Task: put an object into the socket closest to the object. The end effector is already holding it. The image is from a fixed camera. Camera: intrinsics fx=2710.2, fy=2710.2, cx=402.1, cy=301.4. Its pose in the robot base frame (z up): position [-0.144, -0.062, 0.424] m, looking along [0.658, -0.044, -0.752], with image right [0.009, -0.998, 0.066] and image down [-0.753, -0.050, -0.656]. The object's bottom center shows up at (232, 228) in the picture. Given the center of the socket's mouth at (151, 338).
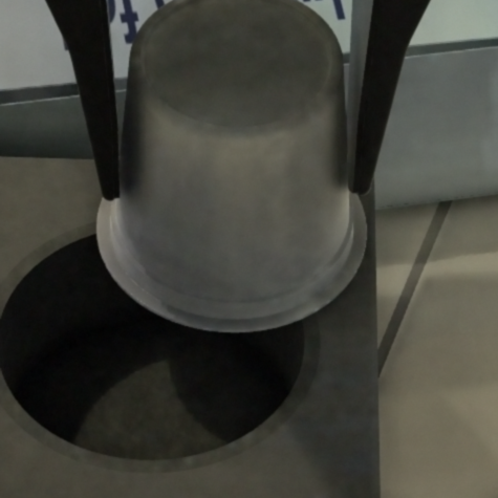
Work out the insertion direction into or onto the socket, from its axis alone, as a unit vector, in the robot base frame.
[0.00, 0.00, -1.00]
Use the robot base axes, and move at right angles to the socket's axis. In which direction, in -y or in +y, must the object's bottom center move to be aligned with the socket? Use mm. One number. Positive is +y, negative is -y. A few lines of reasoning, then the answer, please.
Move right ≈ -14.8 mm, along [0.05, -1.00, 0.00]
Move away from the camera ≈ -27.1 mm, along [1.00, 0.05, 0.00]
y: -14.8 × -1.0 + -27.1 × 0.05 = 13.4 mm
So: 13.4
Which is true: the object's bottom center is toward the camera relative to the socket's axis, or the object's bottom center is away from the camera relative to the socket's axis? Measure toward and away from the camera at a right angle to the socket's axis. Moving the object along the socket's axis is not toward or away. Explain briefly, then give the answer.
Bottom at (232, 228), socket at (151, 338)
Gap along the axis ≈ 0.6 mm
Pushed straight in, it lands at (232, 231)
Its miss has a component of 108.6 px away from the camera
Scale that way ≈ 4.0 px/mm
Offset = 108.6 / 4.0 = 27.2 mm
So: away
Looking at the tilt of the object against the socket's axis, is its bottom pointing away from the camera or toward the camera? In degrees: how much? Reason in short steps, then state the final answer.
If it were straight, the object would be seen about 43° from end-on
It's seen about 42° from end-on
Its upper end leans 43 - 42 = 1° toward the camera, so its bottom points away from the camera
So: 1° away
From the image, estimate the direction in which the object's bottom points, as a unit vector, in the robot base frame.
[0.02, 0.00, -1.00]
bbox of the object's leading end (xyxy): [96, 131, 366, 333]
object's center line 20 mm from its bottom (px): (234, 157)
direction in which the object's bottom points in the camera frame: [-0.07, 0.64, 0.76]
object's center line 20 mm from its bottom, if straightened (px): (234, 156)
